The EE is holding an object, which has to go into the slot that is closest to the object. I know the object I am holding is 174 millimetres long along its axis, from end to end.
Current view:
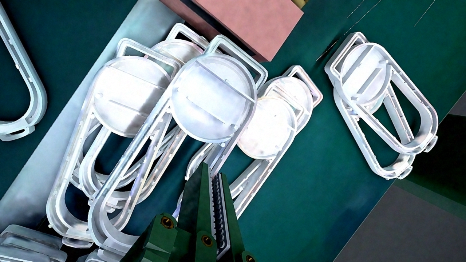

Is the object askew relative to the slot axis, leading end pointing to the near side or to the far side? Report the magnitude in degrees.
far side, 5°
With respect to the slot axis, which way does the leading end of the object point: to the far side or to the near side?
far side
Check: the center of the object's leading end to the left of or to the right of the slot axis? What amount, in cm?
right, 3.1 cm
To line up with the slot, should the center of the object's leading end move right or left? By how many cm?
left, 3.1 cm
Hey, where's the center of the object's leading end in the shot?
[243, 53]
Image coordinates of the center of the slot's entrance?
[212, 22]
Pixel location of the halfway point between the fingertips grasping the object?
[205, 182]
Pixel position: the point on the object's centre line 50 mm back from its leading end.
[206, 110]
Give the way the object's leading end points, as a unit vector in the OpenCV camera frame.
[0.54, -0.84, 0.03]
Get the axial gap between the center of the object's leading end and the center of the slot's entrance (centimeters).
0.5 cm
